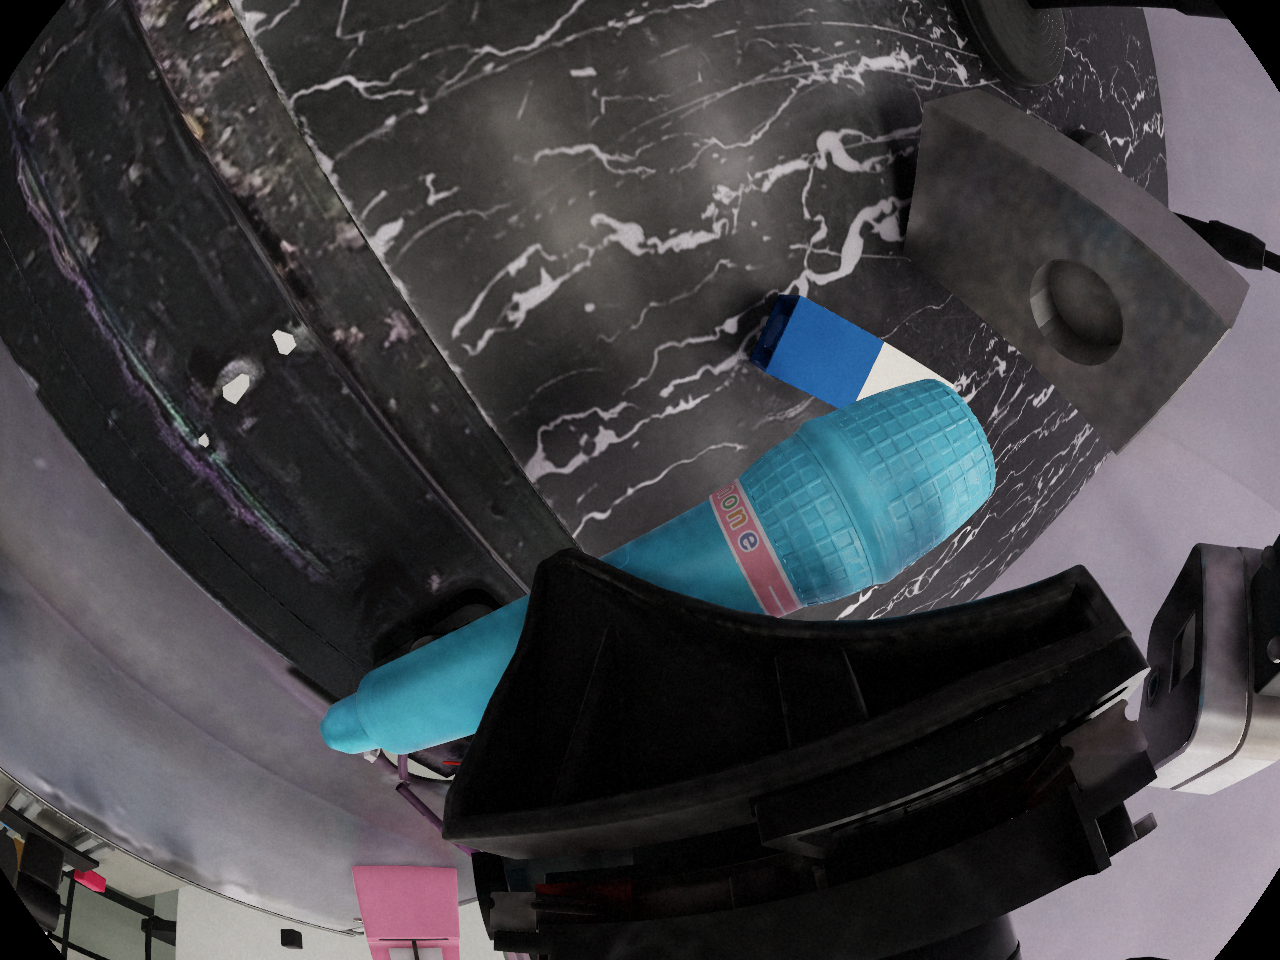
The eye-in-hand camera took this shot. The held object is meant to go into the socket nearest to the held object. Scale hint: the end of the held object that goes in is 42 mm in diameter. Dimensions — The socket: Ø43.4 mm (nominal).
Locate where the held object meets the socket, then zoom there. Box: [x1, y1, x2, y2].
[510, 150, 1280, 920]
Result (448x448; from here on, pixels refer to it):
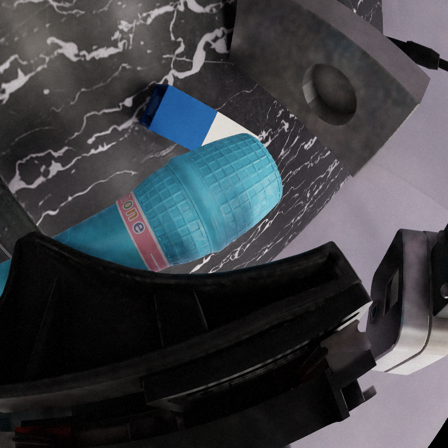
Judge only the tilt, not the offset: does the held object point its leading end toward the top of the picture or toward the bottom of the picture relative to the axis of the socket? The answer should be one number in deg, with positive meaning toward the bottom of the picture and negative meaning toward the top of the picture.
7
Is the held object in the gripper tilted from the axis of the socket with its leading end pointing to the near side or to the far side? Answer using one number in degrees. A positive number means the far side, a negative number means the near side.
-11
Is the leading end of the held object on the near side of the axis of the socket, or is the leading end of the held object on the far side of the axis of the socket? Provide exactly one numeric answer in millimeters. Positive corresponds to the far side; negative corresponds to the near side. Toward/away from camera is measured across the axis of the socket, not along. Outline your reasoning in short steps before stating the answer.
Leading end at (262, 166), socket at (328, 95)
Gap along the axis ≈ 93.1 mm
Pushed straight in, it lands at (345, 90)
Its miss has a component of 16.2 px to the near side
Scale that way ≈ 1.15 px/mm
Offset = 16.2 / 1.15 = 14.1 mm
Answer: -14.1
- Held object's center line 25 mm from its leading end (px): (218, 191)
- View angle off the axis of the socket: 37°
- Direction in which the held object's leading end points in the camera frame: [0.87, -0.47, -0.18]
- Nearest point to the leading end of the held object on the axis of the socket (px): (243, 167)
